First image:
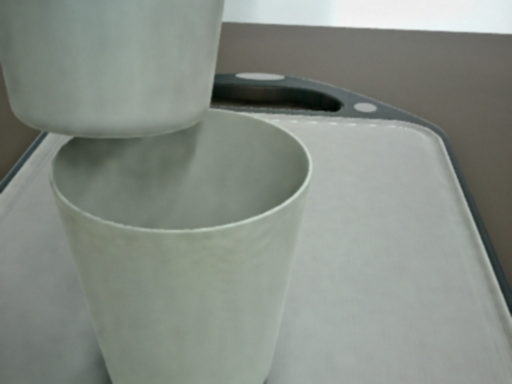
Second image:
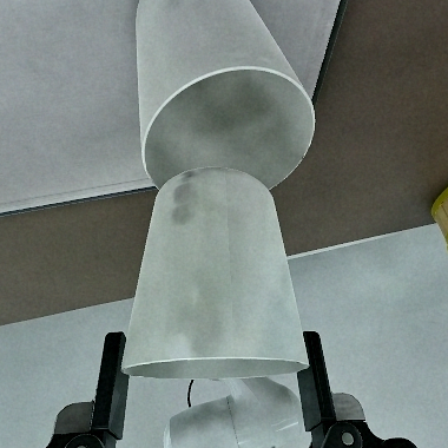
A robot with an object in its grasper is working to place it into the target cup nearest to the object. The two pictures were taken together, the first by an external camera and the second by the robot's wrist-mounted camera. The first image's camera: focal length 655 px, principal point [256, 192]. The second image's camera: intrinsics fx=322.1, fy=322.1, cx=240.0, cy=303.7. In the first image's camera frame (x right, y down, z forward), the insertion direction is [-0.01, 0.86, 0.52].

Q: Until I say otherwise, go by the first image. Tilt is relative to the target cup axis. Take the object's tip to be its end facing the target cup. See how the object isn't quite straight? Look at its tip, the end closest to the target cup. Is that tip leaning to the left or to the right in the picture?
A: Left

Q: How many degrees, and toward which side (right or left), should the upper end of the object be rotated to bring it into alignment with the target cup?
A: 4° to the left

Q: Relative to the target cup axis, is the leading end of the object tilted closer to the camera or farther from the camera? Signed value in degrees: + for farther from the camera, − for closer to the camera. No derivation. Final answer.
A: -12

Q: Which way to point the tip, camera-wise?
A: Away from the camera.

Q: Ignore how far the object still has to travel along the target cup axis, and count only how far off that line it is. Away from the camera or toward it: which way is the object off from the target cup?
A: away

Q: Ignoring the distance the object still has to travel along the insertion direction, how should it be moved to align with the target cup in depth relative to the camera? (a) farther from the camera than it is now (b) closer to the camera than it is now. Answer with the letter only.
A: b
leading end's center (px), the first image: [113, 119]
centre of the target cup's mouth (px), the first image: [183, 160]
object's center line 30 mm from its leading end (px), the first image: [110, 16]
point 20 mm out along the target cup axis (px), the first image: [179, 97]
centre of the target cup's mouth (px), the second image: [230, 153]
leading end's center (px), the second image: [215, 202]
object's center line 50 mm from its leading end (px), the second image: [216, 297]
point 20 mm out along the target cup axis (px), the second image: [242, 190]
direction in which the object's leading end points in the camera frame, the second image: [-0.03, -0.95, 0.30]
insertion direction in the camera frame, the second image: [-0.25, -0.93, 0.27]
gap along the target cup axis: 8.0 mm
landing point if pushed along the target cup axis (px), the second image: [211, 189]
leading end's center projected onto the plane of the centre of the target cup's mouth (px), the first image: [116, 143]

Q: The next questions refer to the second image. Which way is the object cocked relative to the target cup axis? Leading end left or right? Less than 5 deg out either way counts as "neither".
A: right

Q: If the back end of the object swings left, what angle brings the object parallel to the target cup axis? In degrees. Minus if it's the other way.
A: -12

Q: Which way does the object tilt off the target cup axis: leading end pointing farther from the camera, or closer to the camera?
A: farther
